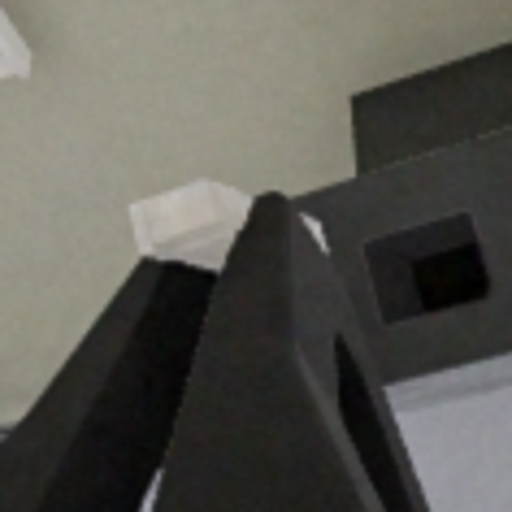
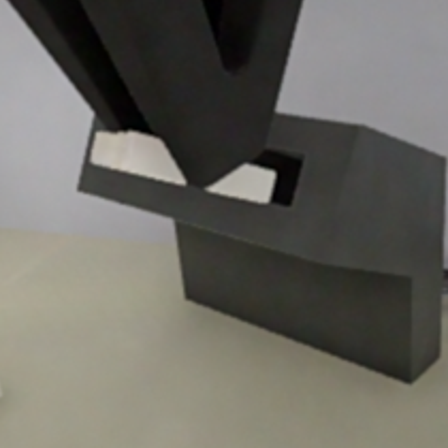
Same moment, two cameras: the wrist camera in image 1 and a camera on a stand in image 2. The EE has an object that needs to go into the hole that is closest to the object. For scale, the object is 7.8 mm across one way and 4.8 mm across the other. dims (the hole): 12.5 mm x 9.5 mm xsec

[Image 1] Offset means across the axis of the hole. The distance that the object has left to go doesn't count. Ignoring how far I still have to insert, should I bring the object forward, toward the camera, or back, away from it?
I should bring it forward.
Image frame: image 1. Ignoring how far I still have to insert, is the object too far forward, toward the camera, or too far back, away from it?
It's too far back.
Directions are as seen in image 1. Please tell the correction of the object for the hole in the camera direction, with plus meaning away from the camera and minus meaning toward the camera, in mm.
-8.9 mm
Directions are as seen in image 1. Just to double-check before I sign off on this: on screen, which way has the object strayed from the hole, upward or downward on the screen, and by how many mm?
Downward, 3.4 mm
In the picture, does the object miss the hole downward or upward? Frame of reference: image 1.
It misses downward in the picture.
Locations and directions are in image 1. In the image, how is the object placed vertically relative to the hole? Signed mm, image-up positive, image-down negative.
-3.4 mm
